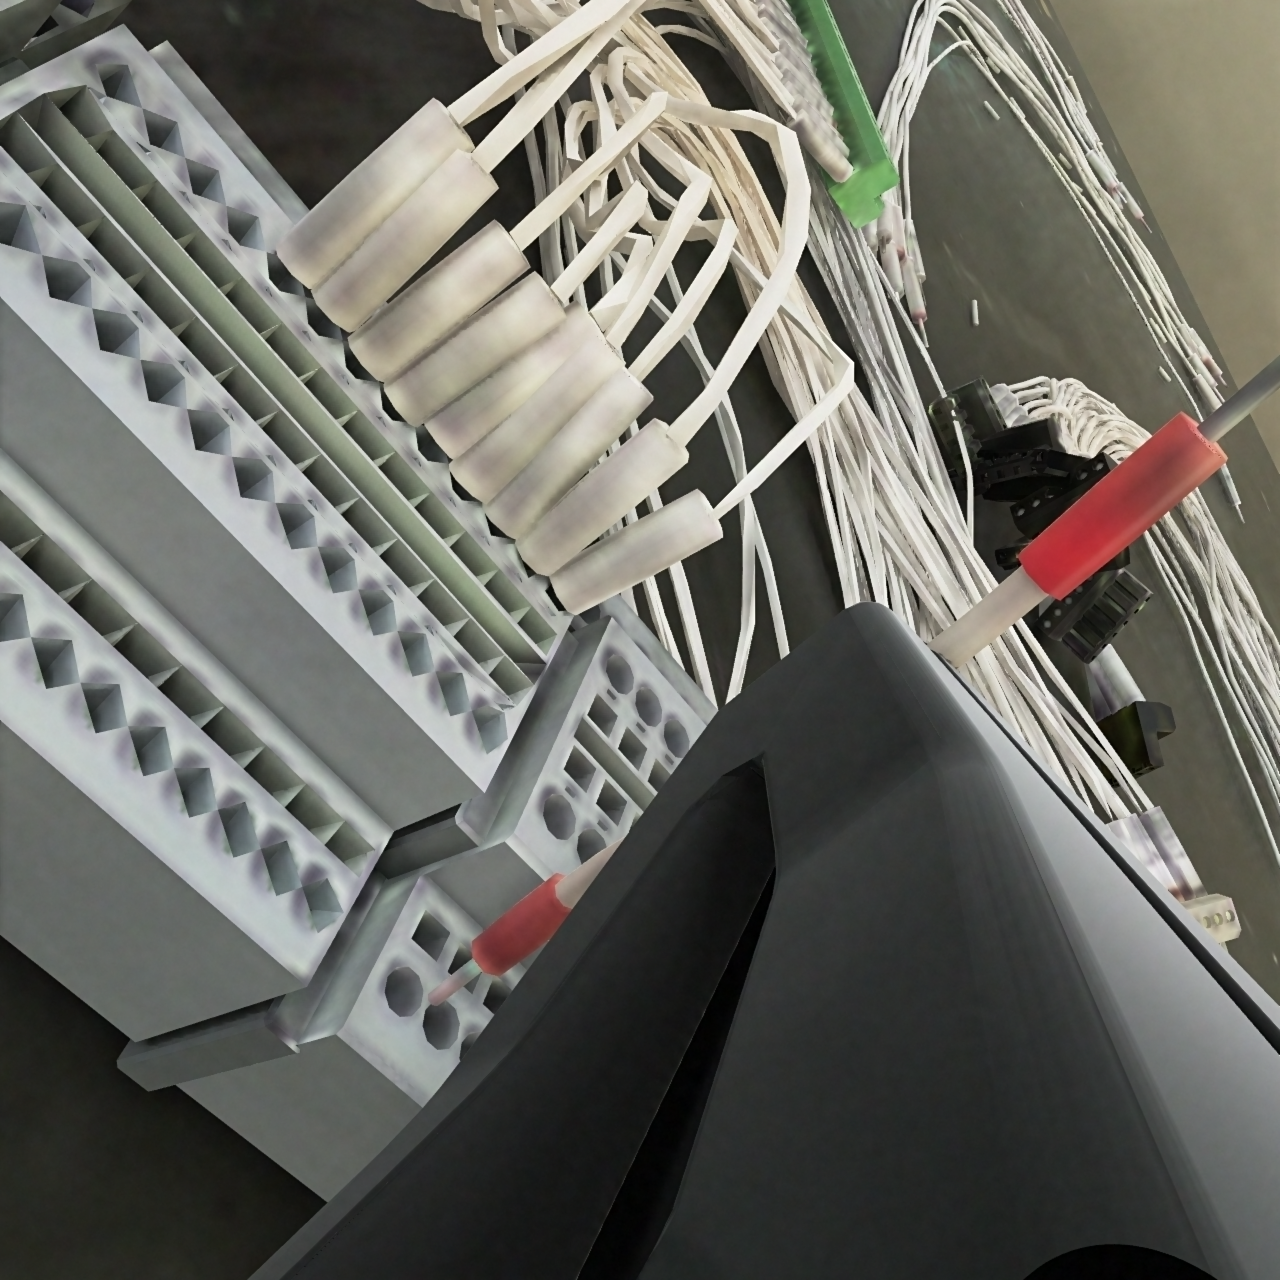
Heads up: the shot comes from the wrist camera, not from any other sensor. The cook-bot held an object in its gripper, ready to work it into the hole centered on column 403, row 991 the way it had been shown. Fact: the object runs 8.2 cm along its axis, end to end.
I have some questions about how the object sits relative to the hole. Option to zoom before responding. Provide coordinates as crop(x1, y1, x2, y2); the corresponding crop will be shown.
crop(210, 760, 720, 1270)
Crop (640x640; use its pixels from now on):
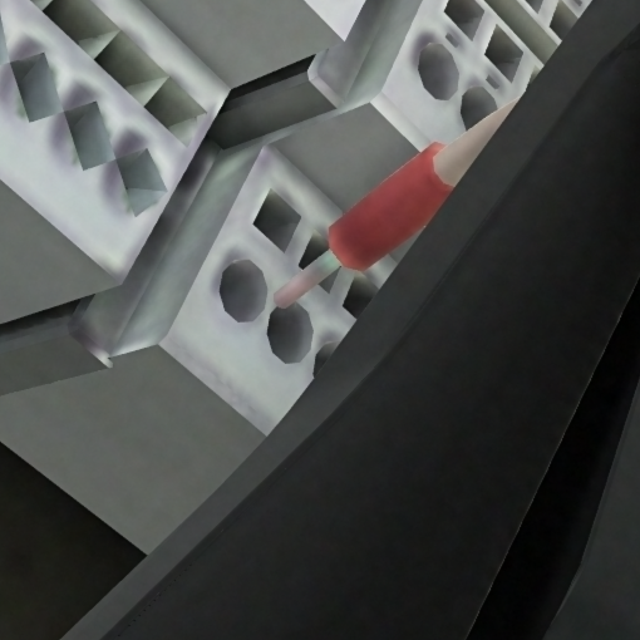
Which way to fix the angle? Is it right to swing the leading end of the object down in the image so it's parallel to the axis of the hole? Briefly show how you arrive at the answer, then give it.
Leading end at (280, 300)
20 mm back along its center line: (467, 158)
If it were straight, that would be at (508, 234)
The difference has a component of 84.4 px up in the image
At about 17.26 px/mm, that's 84.4 / 17.26 = 4.9 mm
Its rear end leans asin(4.9 / 20) = 14° that way, so its leading end points down in the image
=> no
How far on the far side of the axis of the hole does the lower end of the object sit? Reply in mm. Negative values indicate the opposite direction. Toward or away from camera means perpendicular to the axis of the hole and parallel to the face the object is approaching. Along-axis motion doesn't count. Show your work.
Leading end at (280, 300), hole at (243, 290)
Gap along the axis ≈ 9.9 mm
Pushed straight in, it lands at (184, 327)
Its miss has a component of 66.3 px toward the camera
Scale that way ≈ 11.13 px/mm
Offset = 66.3 / 11.13 = 6.0 mm
=> -6.0
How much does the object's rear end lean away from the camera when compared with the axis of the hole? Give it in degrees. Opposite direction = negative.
-3
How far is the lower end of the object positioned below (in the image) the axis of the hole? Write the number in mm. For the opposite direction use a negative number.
1.4
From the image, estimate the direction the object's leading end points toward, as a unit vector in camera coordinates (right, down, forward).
[-0.64, 0.56, 0.53]
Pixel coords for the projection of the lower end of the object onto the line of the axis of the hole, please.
(337, 261)
